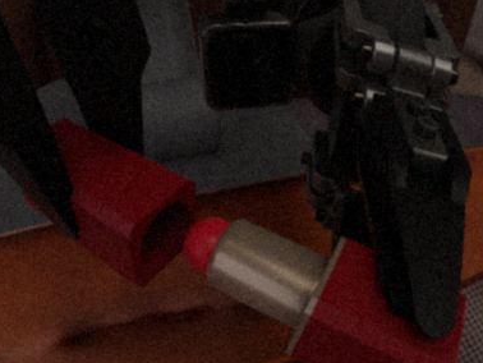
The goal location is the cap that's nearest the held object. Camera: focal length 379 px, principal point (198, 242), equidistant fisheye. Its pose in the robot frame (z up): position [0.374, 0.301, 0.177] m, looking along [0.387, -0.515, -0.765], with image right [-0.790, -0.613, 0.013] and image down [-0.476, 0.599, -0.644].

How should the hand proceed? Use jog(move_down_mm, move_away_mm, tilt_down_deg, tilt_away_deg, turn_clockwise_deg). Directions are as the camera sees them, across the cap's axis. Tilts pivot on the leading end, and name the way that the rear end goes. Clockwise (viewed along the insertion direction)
jog(2.8, -2.2, 5, -2, 0)

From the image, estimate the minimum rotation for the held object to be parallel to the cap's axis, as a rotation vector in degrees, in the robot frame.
[0, -1, -5]

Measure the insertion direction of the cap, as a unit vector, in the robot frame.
[1.00, 0.00, 0.00]

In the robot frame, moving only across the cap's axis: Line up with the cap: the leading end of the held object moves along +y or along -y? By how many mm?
+y, 3.6 mm

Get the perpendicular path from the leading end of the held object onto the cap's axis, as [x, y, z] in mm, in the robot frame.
[0.0, 3.6, 0.3]
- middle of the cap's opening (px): (165, 235)
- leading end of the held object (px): (189, 234)
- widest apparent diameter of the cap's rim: 77 px
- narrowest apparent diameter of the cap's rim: 35 px
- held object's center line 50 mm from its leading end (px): (404, 339)
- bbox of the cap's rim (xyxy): [139, 200, 189, 268]
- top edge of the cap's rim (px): (186, 202)
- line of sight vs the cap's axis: 62.6°
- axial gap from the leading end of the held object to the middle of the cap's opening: 3.7 mm
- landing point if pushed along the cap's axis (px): (176, 226)
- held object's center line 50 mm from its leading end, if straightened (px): (395, 358)
